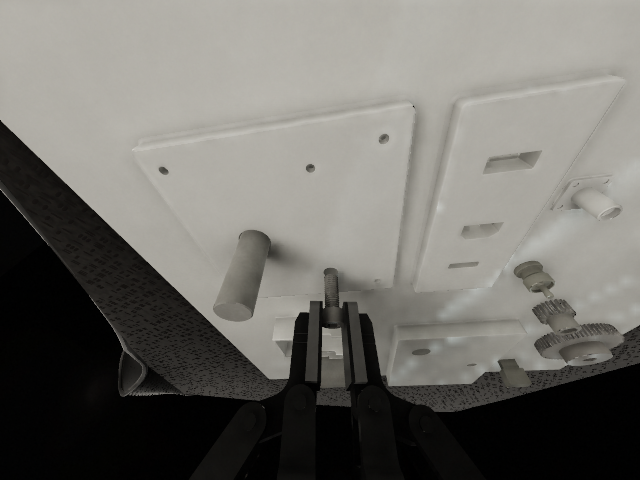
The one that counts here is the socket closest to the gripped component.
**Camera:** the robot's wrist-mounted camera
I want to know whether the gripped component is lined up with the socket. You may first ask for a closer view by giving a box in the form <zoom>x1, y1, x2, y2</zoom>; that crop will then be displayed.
<zoom>280, 230, 380, 330</zoom>
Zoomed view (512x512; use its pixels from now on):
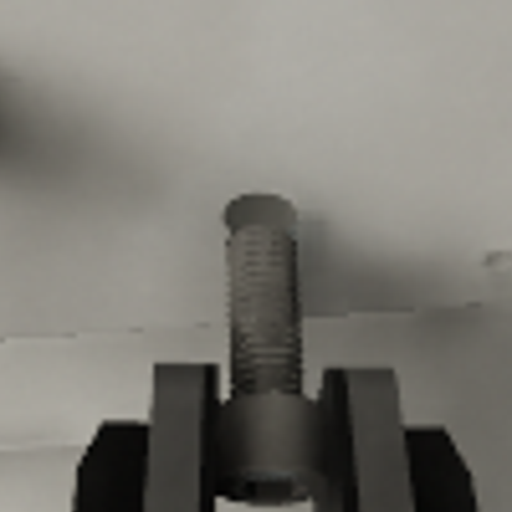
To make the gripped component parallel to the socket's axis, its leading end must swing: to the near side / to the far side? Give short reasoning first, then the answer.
Leading end at (261, 241)
20 mm back along its center line: (267, 409)
If it were straight, that would be at (266, 396)
The difference has a component of 15.8 px to the far side
At about 4.8 px/mm, that's 15.8 / 4.8 = 3.3 mm
Its rear end leans asin(3.3 / 20) = 9° that way, so its leading end points to the near side
So: far side
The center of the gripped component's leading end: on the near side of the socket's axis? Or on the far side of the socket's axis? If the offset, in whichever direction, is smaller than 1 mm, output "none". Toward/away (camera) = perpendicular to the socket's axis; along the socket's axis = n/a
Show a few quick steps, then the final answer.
Leading end at (261, 241), socket at (260, 216)
Gap along the axis ≈ 5.1 mm
Pushed straight in, it lands at (260, 207)
Its miss has a component of 9.8 px to the near side
Scale that way ≈ 5.14 px/mm
Offset = 9.8 / 5.14 = 1.9 mm
So: near side
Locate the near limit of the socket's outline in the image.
(259, 193)
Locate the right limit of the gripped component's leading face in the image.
(296, 240)
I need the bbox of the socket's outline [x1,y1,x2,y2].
[223, 193, 296, 239]
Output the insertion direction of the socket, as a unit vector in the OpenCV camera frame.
[0.01, -0.69, 0.72]
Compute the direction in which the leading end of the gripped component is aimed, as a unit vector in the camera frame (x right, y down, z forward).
[0.00, -0.80, 0.60]
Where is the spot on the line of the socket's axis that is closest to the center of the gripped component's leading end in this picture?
(261, 251)
